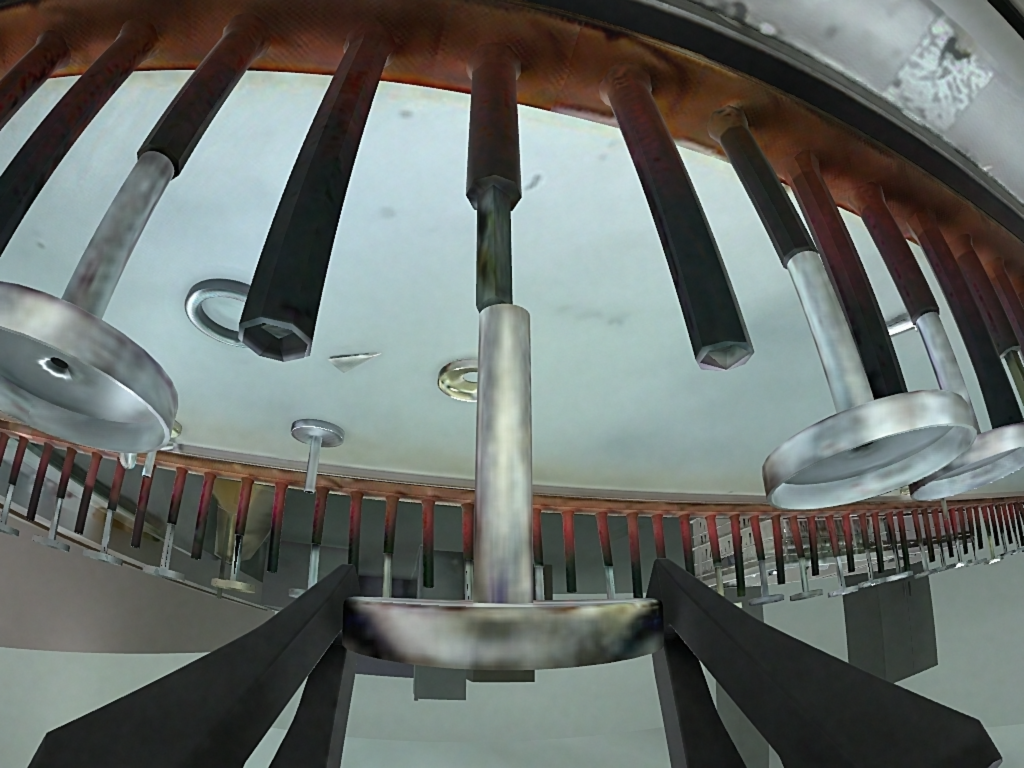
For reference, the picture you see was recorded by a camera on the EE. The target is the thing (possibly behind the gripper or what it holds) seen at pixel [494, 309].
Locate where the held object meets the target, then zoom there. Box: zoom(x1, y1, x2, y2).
zoom(450, 230, 610, 390)
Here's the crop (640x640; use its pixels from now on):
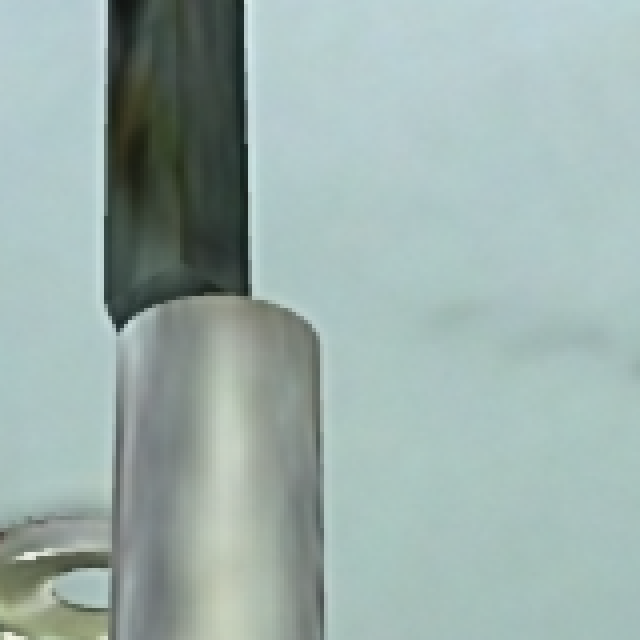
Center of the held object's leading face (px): x=218, y=347
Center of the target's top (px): x=176, y=319
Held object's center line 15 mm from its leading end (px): x=216, y=572
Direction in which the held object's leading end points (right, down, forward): [0.00, -0.92, 0.38]
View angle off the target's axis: 54.1 deg
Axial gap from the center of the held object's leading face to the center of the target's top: 0.9 mm
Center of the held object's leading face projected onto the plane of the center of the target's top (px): x=218, y=335
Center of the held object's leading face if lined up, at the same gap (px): x=175, y=330
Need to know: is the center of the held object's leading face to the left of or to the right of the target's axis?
Right
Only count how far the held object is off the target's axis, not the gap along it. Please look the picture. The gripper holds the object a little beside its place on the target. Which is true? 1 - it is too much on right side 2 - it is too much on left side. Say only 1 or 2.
1
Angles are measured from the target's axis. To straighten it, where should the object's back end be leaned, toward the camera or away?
It should be leaned toward the camera.
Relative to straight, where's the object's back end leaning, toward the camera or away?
It's leaning away from the camera.
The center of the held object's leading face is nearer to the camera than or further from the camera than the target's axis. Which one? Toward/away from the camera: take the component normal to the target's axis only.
Further
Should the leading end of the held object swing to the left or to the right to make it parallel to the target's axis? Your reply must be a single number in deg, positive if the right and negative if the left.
0.5
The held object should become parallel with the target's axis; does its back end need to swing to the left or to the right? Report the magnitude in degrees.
Left, 0.5 deg
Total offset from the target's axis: 3.1 mm
